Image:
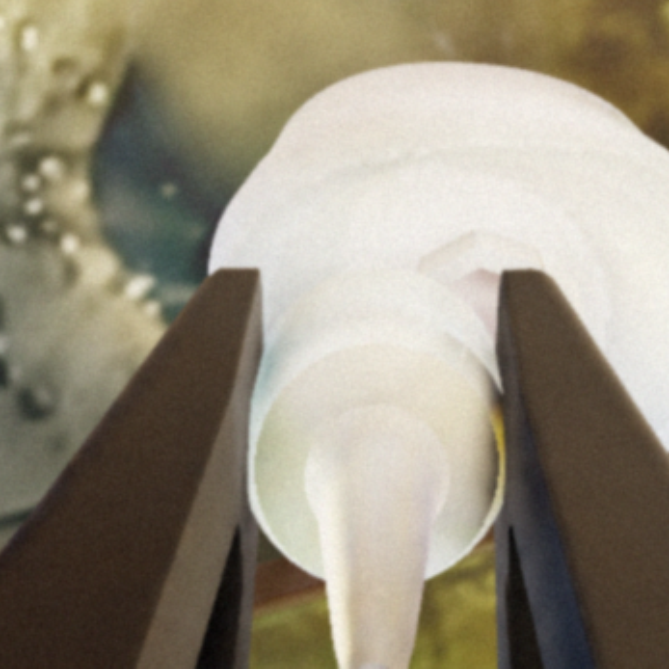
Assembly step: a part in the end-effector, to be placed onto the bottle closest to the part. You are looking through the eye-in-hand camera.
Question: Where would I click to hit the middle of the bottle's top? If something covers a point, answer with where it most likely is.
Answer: (486, 338)
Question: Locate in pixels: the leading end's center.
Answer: (378, 392)
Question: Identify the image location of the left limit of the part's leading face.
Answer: (253, 394)
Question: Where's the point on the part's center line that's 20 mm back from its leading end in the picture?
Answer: (375, 532)
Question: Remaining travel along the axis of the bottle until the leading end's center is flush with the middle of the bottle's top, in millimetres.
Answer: Unclear when looking along the axis: probably 0 to 11 mm. A side view would help.
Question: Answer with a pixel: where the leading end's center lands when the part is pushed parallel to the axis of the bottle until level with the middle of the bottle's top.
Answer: (381, 371)
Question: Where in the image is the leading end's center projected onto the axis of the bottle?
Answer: (489, 358)
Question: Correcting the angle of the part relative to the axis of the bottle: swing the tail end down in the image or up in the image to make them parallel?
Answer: up
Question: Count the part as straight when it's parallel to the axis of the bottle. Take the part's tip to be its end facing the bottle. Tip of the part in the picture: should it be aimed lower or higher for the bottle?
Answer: lower
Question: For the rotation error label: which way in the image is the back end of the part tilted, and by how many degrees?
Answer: Right, 1.8°
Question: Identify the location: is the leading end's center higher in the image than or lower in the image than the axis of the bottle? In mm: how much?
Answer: 2.2 mm lower
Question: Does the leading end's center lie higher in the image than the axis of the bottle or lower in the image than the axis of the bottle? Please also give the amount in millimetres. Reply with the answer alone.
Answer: 2.2 mm lower
